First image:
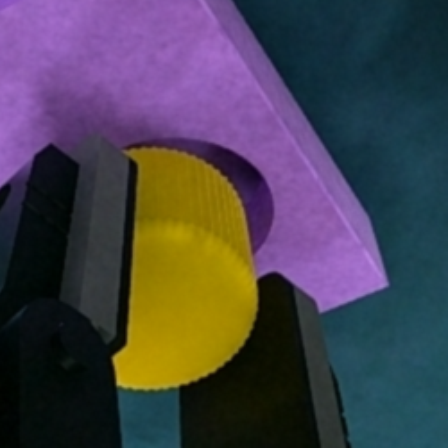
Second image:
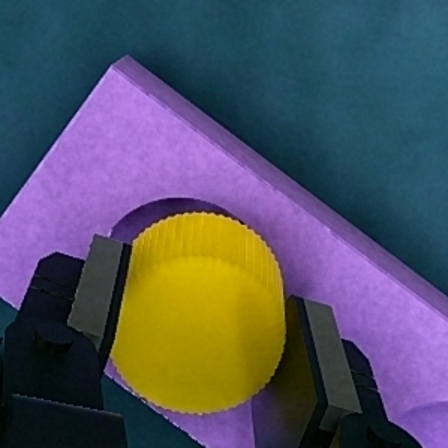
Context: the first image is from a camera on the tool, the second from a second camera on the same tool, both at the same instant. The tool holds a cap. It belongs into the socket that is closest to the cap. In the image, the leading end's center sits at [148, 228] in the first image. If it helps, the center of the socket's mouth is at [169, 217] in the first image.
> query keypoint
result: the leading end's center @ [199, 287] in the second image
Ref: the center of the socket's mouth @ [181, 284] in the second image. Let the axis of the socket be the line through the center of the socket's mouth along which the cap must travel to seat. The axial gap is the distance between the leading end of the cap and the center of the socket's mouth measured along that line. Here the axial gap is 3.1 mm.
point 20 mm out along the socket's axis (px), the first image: [177, 321]
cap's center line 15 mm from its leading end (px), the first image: [151, 295]
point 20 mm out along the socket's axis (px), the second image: [166, 324]
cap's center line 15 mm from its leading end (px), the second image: [196, 329]
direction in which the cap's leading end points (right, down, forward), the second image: [0.02, -0.34, 0.94]
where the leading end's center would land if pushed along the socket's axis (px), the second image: [201, 282]
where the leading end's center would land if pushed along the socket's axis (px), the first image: [147, 214]
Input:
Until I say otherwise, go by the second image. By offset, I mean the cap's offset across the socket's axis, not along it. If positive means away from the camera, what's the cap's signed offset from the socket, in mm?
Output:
-1.6 mm
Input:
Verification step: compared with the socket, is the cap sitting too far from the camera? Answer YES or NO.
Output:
NO
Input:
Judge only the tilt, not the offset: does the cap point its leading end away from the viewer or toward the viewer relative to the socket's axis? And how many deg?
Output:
toward, 6°
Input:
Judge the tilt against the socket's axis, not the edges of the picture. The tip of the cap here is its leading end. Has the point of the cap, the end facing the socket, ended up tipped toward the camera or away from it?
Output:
Toward the camera
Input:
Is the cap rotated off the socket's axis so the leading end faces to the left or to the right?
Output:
left
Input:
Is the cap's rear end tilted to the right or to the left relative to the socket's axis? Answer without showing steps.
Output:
right
